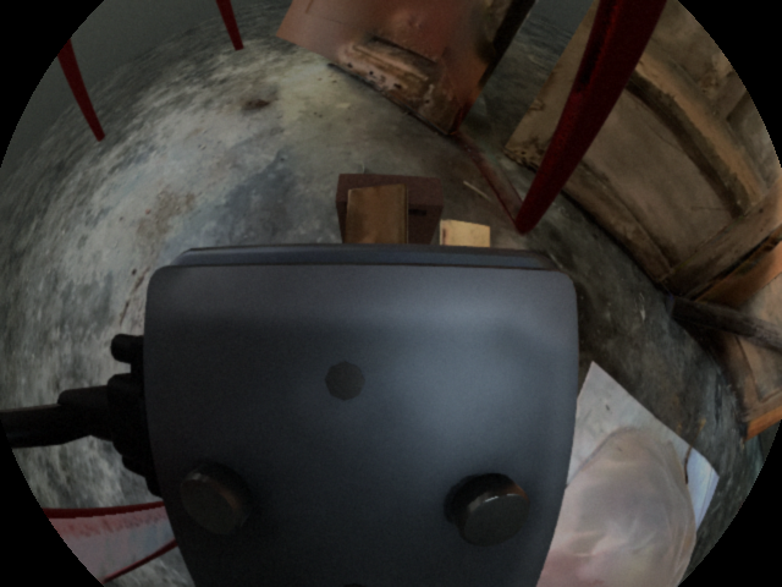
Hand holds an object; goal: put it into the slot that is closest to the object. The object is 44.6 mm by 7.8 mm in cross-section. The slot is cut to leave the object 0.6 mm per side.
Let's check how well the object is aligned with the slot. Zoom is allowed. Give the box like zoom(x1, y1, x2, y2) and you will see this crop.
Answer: zoom(280, 120, 450, 290)
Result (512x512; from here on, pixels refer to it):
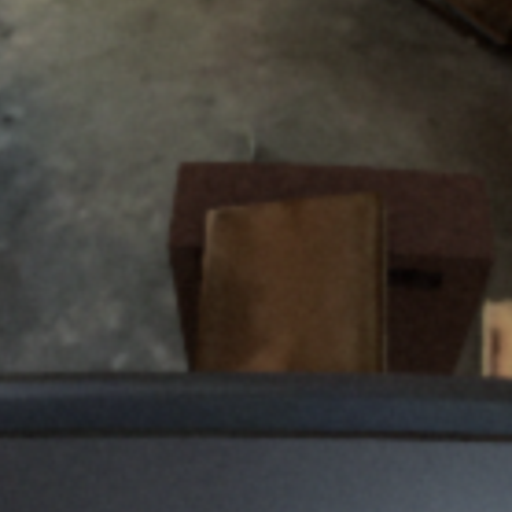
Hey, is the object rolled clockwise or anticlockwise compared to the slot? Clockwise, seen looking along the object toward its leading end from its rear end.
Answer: Anticlockwise
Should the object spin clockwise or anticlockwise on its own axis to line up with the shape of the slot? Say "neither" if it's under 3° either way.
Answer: Clockwise
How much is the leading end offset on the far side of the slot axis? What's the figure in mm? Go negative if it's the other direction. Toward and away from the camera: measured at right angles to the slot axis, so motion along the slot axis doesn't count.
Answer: -31.8
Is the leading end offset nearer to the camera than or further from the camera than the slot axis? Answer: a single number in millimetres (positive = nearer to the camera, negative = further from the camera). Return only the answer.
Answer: +31.8
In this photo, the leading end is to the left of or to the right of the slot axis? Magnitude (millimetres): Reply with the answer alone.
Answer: 18.3 mm left
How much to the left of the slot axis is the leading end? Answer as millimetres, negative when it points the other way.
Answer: +18.3
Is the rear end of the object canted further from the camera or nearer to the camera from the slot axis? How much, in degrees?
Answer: 2° further
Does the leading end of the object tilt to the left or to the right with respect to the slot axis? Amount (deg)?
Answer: 0°
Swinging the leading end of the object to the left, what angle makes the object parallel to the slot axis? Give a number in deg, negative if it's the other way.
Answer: 0
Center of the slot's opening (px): (363, 276)
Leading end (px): (295, 207)
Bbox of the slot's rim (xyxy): [283, 264, 444, 290]
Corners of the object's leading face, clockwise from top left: (207, 209), (380, 187), (385, 207), (216, 227)
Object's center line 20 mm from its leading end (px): (293, 270)
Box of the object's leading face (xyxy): [207, 187, 385, 227]
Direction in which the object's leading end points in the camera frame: [0.01, -0.95, 0.31]
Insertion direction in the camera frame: [0.01, -0.94, 0.35]
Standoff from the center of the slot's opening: 1.6 mm
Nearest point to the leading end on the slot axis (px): (363, 281)
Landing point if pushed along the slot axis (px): (296, 202)
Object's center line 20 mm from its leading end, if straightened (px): (293, 268)
